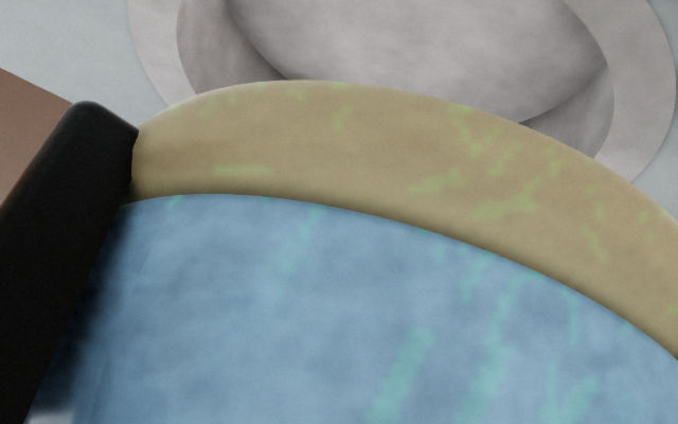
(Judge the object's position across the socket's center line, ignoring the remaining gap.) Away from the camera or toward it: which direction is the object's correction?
Away from the camera.
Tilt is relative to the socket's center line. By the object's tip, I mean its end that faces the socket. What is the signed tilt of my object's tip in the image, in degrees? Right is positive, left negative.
3°
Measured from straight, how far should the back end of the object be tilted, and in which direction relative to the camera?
5°, away from the camera
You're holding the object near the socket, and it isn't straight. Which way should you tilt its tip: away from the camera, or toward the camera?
toward
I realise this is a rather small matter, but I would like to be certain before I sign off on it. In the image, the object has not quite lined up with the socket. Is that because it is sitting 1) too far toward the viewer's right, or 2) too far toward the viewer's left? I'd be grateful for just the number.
1
